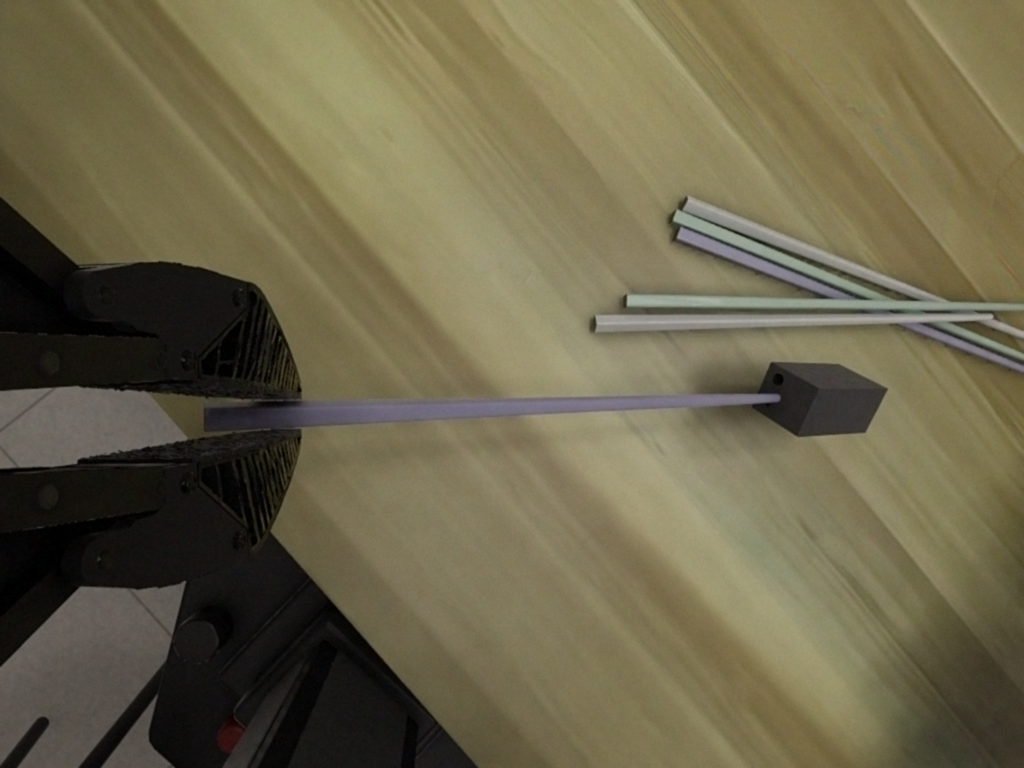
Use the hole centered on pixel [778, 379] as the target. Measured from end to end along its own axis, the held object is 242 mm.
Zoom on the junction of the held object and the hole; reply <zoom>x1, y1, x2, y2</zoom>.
<zoom>720, 350, 820, 450</zoom>
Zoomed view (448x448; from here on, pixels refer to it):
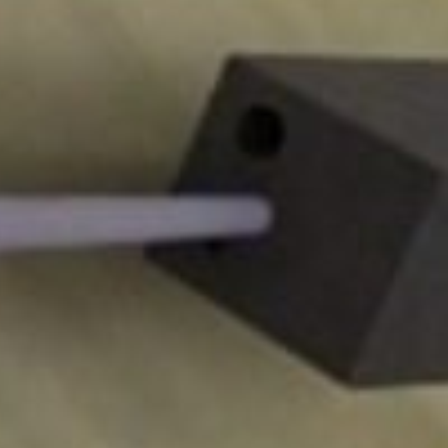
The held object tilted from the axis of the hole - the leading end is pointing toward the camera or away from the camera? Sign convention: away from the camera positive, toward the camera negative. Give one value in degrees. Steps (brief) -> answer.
Leading end at (259, 214)
30 mm back along its center line: (48, 221)
If it were straight, that would be at (63, 217)
The difference has a component of 14.8 px away from the camera
At about 8.02 px/mm, that's 14.8 / 8.02 = 1.8 mm
Its rear end leans asin(1.8 / 30) = 3° that way, so its leading end points toward the camera
Answer: -3
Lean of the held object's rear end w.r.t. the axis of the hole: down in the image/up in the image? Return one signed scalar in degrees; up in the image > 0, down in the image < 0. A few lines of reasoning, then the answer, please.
Leading end at (259, 214)
30 mm back along its center line: (48, 221)
If it were straight, that would be at (63, 217)
The difference has a component of 4.5 px down in the image
At about 9.95 px/mm, that's 4.5 / 9.95 = 0.5 mm
Its rear end leans asin(0.5 / 30) = 1° that way, so its leading end points up in the image
Answer: -1
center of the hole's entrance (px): (260, 132)
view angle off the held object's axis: 41°
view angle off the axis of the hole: 37°
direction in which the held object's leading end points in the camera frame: [0.90, -0.01, 0.44]
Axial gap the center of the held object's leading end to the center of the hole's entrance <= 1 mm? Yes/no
yes
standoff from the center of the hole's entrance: 0.2 mm
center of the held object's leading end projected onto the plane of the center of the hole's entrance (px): (260, 214)
